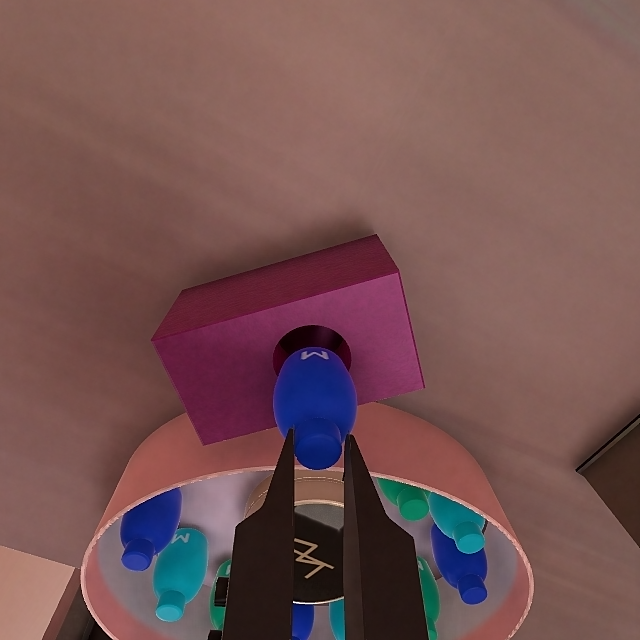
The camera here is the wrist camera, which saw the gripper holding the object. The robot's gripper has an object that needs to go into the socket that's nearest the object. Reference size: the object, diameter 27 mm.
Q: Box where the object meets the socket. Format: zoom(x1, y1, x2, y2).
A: zoom(230, 280, 410, 460)
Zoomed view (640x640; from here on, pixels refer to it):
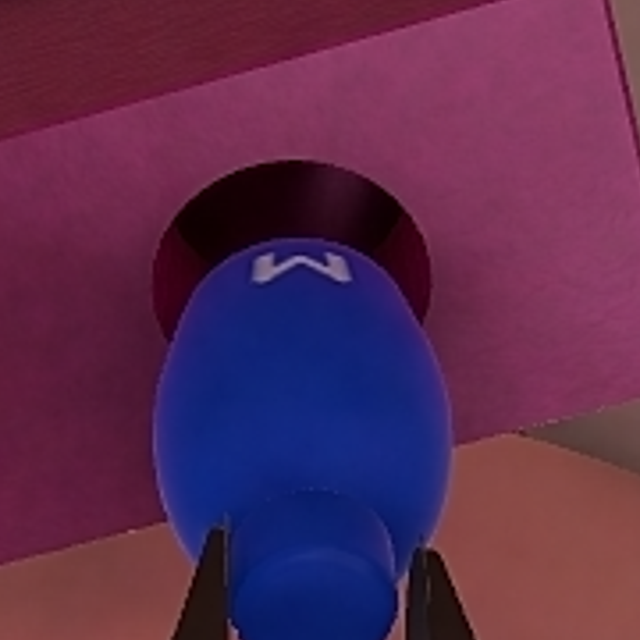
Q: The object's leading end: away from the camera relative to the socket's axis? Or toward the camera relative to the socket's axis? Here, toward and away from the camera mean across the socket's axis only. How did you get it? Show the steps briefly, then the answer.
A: Leading end at (296,334), socket at (292,286)
Gap along the axis ≈ 1.2 mm
Pushed straight in, it lands at (295,328)
Its miss has a component of 41.9 px away from the camera
Scale that way ≈ 8.69 px/mm
Offset = 41.9 / 8.69 = 4.8 mm
So: Away
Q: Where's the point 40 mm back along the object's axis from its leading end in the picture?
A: (314,606)
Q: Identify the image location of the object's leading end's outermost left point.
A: (179,342)
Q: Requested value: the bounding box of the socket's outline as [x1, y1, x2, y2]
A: [152, 161, 431, 404]
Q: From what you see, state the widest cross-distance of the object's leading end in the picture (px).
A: 234 px
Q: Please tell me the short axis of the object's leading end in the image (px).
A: 199 px
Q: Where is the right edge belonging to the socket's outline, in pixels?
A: (432,278)
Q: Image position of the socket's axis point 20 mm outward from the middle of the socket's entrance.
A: (298,399)
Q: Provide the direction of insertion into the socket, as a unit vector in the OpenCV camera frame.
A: [-0.04, -0.42, 0.91]
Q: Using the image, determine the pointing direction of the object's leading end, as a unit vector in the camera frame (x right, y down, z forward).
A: [-0.05, -0.42, 0.90]
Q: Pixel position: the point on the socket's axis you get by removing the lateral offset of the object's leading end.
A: (292,292)
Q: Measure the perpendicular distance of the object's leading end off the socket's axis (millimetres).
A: 4.8 mm
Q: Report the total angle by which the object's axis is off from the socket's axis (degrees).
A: 1 deg
